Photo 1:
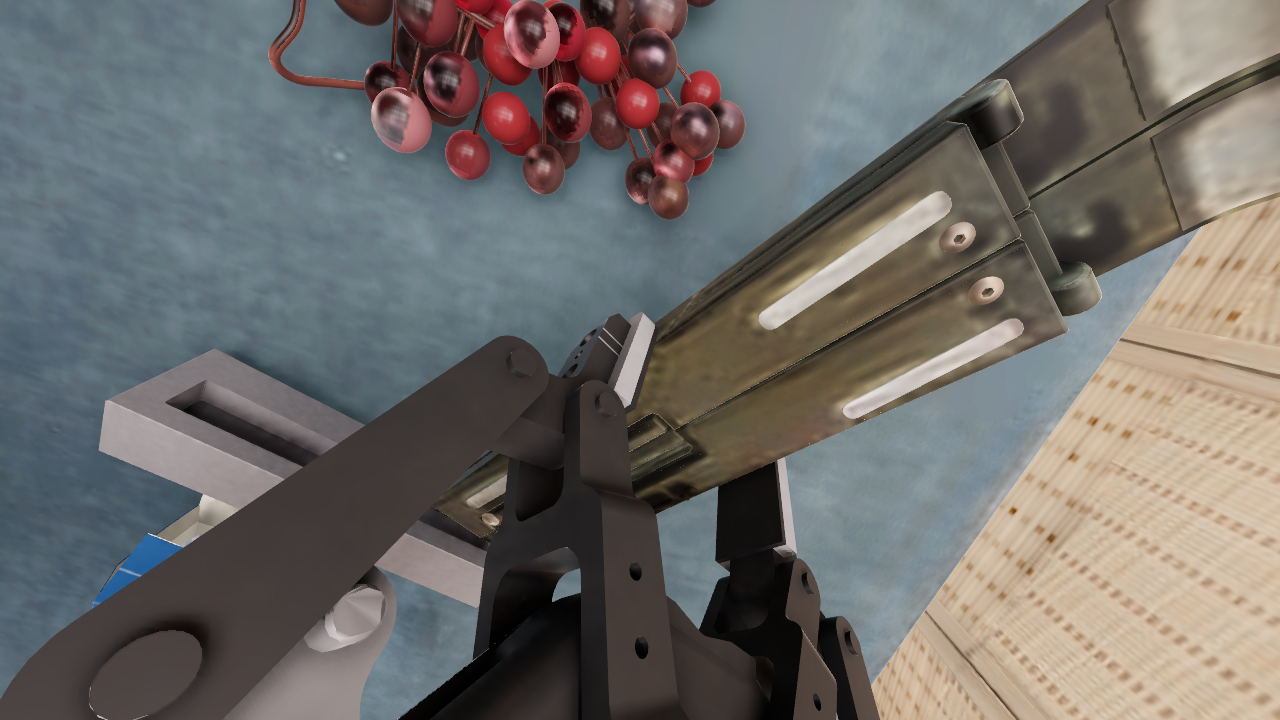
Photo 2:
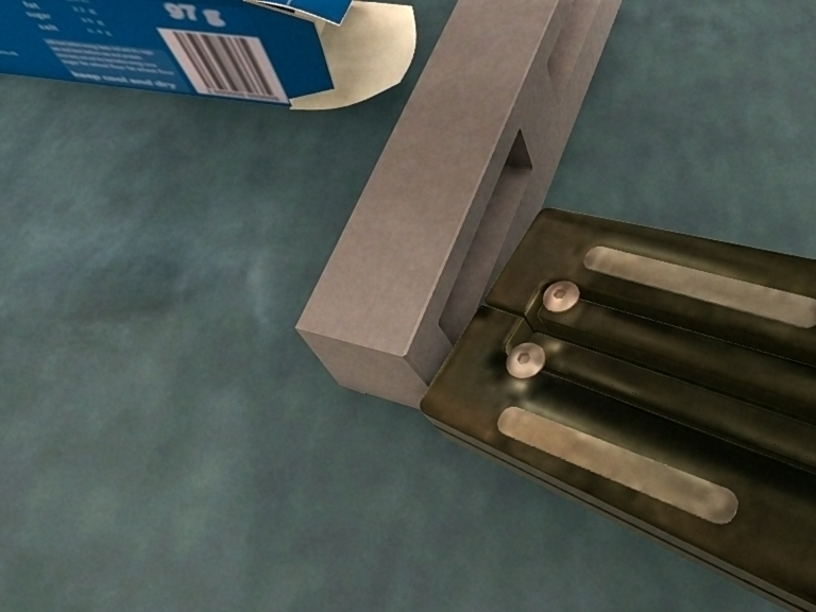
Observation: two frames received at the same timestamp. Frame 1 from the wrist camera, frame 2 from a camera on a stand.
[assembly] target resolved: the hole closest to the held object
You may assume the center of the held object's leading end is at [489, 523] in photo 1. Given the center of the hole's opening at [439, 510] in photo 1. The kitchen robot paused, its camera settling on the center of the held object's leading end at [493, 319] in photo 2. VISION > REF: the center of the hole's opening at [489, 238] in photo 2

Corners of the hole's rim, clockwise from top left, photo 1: [390, 468], [499, 522], [487, 552], [367, 496]
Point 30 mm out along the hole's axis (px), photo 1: [467, 472]
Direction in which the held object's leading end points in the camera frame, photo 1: [-0.72, 0.51, 0.48]
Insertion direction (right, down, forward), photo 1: [-0.61, 0.69, 0.39]
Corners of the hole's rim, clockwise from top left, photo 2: [520, 126], [533, 168], [458, 354], [437, 323]
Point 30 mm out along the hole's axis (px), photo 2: [611, 258]
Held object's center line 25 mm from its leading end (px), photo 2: [591, 352]
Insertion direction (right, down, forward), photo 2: [-0.86, -0.19, 0.48]
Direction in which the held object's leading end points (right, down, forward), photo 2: [-0.72, -0.26, 0.65]
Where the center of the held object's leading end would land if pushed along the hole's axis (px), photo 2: [455, 311]
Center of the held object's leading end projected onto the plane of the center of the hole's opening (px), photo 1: [479, 534]
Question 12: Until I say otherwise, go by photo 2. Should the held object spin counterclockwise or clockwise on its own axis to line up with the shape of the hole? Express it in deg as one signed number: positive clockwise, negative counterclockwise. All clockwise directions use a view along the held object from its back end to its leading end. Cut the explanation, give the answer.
-2
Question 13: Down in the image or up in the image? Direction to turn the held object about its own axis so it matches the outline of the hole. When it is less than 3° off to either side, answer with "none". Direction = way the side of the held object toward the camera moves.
none
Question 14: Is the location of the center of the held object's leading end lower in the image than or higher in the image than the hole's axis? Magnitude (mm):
18.5 mm lower
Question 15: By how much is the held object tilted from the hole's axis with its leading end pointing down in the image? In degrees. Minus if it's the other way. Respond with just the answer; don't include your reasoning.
-4
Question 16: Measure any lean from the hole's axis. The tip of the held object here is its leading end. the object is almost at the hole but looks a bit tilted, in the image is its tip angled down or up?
its tip is angled up.
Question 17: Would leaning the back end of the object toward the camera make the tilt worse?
Yes
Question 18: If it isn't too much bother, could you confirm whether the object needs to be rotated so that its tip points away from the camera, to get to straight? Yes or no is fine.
No
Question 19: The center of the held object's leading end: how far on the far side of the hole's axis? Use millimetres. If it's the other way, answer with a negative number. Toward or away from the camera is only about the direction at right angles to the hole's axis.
-11.5
